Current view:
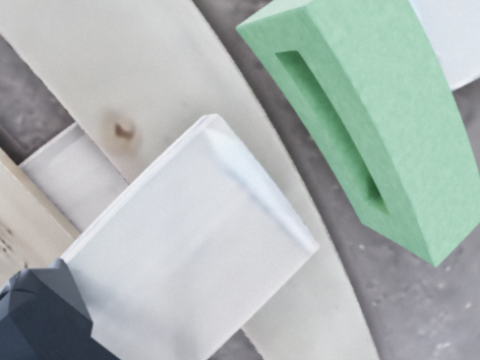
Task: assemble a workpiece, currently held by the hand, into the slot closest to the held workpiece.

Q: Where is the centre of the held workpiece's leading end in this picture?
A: (269, 181)
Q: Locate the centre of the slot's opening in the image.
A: (339, 136)
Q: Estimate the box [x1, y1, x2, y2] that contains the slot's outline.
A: [274, 50, 390, 216]
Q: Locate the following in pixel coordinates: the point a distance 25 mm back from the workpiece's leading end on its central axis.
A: (229, 221)
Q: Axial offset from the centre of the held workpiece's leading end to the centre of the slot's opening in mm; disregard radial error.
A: 32.0 mm
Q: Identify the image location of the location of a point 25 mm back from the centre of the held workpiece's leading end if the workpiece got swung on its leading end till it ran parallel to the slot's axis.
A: (226, 218)
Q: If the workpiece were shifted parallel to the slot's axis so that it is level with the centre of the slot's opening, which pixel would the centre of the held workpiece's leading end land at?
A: (320, 137)
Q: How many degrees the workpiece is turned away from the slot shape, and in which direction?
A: 2° counterclockwise
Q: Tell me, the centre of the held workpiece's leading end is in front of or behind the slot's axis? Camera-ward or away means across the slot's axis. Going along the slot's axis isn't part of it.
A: Behind
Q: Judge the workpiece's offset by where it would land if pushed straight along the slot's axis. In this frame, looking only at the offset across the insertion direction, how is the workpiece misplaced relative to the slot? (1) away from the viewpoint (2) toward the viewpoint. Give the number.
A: 1
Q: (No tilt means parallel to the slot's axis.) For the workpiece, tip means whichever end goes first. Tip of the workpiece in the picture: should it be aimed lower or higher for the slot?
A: lower
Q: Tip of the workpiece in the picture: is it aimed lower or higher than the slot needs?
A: higher
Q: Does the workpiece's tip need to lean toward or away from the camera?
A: It needs to lean toward the camera.
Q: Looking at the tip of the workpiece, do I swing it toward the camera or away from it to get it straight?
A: Toward
